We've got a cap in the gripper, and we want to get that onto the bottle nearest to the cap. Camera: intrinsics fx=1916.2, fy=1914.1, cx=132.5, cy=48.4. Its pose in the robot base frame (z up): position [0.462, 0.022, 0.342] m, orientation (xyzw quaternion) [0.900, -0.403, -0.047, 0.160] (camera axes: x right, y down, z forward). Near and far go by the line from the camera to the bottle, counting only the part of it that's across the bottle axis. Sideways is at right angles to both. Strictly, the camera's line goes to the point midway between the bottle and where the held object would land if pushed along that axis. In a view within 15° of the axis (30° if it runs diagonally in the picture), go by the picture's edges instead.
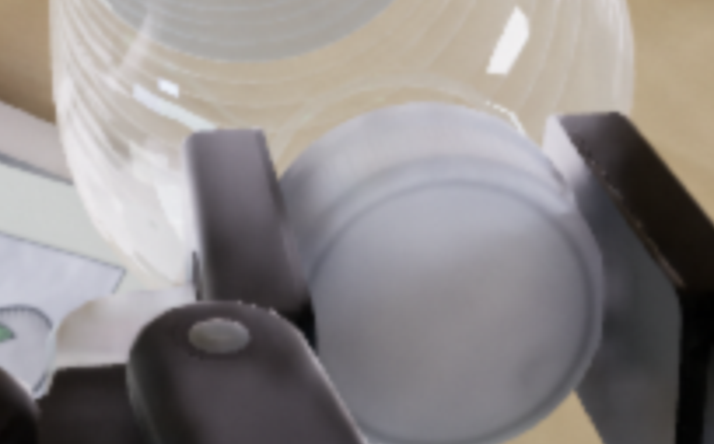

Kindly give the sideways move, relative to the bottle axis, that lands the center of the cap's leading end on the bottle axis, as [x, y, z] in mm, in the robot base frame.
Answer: [-0.1, -0.1, 0.0]
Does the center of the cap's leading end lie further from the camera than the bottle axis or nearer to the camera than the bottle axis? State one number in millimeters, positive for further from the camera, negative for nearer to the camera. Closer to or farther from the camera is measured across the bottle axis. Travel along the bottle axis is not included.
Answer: -0.1
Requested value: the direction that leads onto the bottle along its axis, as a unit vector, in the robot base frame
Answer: [0.00, 0.00, -1.00]
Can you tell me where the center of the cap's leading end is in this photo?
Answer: [415, 256]
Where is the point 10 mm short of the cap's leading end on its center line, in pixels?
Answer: [438, 306]
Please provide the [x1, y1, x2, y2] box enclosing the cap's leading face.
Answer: [253, 101, 578, 402]
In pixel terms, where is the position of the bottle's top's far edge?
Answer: [453, 346]
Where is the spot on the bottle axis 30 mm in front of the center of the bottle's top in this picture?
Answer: [470, 384]
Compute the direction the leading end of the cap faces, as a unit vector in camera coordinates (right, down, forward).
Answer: [-0.05, -0.31, 0.95]
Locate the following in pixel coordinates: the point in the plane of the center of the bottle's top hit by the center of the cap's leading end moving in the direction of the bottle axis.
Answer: [399, 219]
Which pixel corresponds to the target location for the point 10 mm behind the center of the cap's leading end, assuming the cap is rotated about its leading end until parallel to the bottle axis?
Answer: [438, 308]
